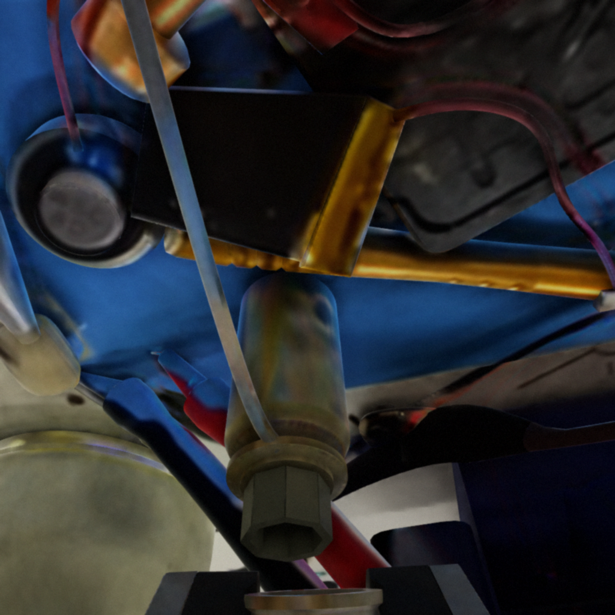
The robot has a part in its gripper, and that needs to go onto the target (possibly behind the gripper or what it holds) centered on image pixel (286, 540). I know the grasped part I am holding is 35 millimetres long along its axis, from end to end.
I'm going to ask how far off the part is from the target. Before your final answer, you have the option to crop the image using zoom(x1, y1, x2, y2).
zoom(200, 355, 460, 615)
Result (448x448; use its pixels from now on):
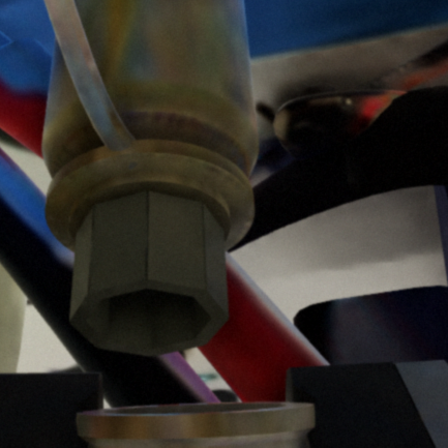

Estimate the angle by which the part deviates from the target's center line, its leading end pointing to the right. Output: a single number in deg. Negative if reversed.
-1

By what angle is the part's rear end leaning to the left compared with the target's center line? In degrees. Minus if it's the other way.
-1

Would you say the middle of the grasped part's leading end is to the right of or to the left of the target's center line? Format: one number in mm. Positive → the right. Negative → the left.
+4

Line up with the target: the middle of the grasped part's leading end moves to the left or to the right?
Left

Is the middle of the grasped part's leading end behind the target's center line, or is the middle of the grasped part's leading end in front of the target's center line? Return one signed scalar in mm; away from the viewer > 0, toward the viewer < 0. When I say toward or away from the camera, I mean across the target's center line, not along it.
+3

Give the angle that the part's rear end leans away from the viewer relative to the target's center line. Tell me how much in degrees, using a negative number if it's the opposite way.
+24

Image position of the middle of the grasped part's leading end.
(195, 408)

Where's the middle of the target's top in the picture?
(149, 320)

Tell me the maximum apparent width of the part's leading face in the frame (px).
236 px

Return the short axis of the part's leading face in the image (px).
12 px

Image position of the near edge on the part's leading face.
(199, 414)

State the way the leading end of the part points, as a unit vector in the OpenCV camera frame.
[-0.03, -0.89, 0.45]

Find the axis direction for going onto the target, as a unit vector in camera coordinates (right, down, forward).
[-0.02, -0.63, 0.77]

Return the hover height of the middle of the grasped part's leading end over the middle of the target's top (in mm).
6 mm
